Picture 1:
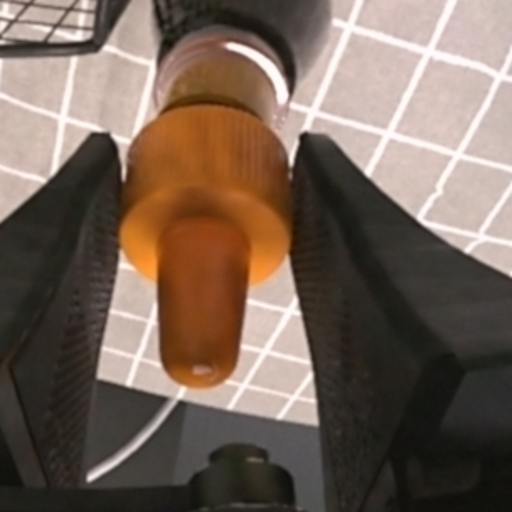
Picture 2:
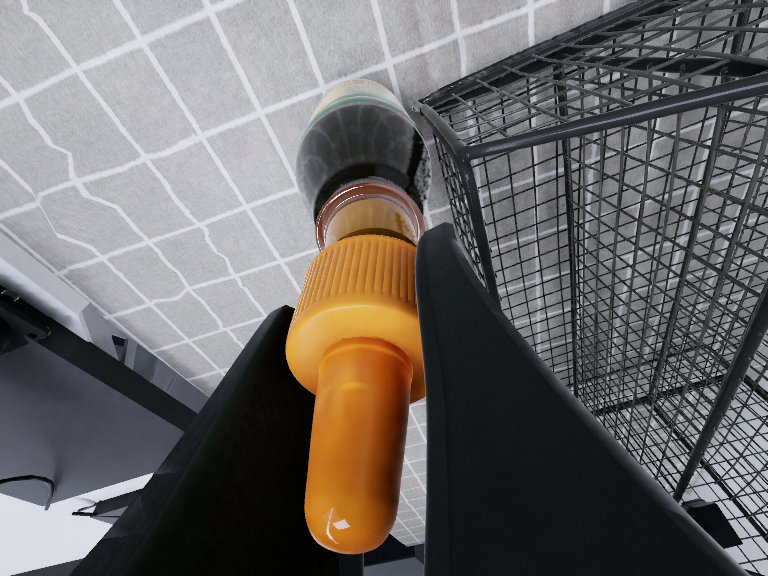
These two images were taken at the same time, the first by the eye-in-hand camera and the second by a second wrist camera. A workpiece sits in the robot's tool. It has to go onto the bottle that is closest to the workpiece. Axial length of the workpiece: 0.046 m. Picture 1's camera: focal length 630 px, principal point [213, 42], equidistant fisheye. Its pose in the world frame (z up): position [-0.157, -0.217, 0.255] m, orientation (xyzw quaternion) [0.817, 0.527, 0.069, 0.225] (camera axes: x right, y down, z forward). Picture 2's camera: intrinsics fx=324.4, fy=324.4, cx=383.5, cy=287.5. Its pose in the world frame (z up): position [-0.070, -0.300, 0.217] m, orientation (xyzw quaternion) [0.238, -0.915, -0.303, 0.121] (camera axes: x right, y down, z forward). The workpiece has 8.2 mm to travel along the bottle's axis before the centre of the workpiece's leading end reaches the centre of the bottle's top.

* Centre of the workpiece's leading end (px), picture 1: [207, 170]
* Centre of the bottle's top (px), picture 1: [210, 145]
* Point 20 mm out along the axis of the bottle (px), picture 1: [195, 210]
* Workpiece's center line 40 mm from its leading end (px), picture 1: [197, 347]
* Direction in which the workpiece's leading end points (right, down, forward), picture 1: [0.03, -0.51, 0.86]
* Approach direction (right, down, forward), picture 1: [0.12, -0.44, 0.89]
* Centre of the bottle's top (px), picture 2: [373, 273]
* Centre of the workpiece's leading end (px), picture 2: [374, 296]
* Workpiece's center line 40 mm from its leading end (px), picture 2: [353, 491]
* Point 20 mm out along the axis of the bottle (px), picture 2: [379, 332]
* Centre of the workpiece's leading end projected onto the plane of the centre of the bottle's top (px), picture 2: [372, 275]
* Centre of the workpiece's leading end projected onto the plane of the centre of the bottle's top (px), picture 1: [212, 145]

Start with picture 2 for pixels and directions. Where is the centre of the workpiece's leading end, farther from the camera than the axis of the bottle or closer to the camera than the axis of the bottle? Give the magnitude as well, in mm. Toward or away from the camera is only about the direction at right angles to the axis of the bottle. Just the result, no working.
Farther, 0.4 mm

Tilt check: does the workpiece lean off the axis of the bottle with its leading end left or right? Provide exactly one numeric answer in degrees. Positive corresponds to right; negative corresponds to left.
7

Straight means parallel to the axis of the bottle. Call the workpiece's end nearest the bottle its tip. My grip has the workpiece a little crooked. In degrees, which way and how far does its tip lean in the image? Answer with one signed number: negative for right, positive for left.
-7°

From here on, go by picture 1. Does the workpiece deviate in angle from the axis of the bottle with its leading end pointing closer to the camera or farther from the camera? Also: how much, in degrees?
Closer, 3 degrees
